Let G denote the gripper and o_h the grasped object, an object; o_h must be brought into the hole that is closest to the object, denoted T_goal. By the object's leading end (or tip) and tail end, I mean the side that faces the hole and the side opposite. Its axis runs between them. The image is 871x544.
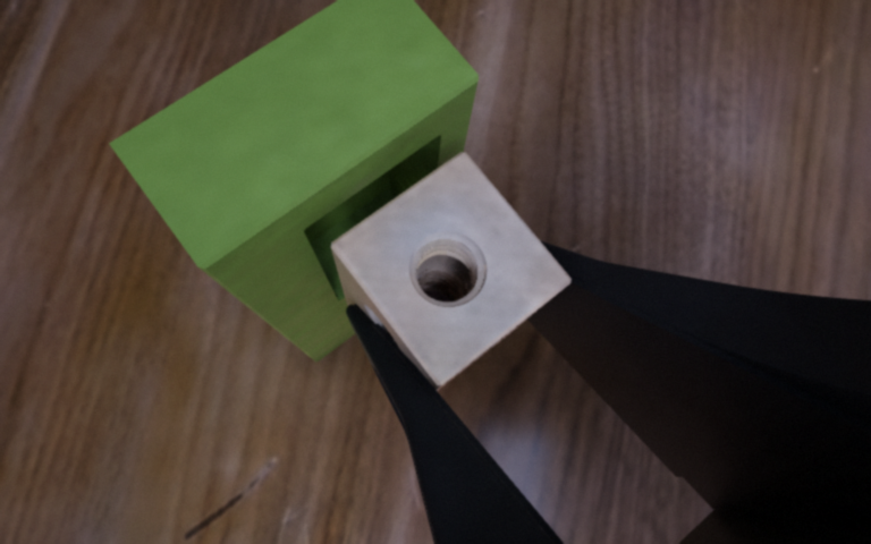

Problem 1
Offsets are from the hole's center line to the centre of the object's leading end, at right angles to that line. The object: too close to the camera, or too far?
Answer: Too close
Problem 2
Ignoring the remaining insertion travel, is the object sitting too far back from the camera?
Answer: No.
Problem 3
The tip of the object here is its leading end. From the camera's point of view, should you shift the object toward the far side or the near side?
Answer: The far side
